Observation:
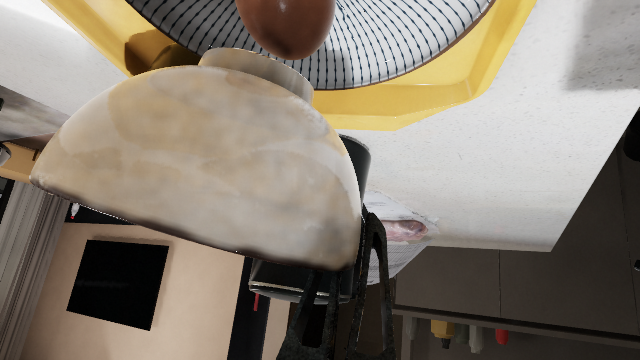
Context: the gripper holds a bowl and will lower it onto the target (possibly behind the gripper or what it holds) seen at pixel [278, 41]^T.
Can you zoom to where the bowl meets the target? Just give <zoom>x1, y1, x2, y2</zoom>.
<zoom>120, 0, 400, 280</zoom>
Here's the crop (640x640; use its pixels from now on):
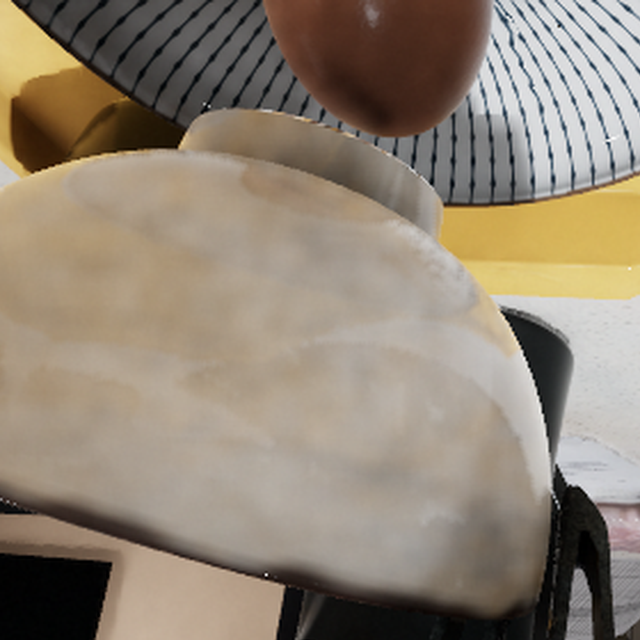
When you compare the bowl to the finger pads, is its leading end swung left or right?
right
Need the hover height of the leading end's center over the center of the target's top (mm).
15.1 mm
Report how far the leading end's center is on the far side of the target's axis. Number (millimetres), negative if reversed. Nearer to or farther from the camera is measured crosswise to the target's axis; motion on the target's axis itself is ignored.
+4.7
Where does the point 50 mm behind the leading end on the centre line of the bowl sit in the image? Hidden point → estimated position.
x=245, y=440
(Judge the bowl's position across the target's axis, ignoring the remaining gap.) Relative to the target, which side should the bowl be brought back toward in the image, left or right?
Right
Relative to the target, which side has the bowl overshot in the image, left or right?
Left
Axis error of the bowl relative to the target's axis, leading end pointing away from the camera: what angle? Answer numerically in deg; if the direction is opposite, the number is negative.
-11
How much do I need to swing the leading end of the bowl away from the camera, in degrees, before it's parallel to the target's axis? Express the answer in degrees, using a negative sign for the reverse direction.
+11
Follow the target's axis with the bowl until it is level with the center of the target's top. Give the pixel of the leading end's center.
x=333, y=102
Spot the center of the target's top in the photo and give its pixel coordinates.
x=363, y=93
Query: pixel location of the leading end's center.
x=320, y=173
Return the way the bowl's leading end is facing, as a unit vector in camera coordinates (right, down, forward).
[0.24, -0.96, 0.11]
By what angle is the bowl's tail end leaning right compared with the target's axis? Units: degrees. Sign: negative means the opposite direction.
-5
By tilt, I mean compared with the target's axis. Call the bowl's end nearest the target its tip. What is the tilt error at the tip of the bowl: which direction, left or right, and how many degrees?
Right, 5°
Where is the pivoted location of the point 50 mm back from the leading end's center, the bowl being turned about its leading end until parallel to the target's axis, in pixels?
x=270, y=438
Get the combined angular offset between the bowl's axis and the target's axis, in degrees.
12°
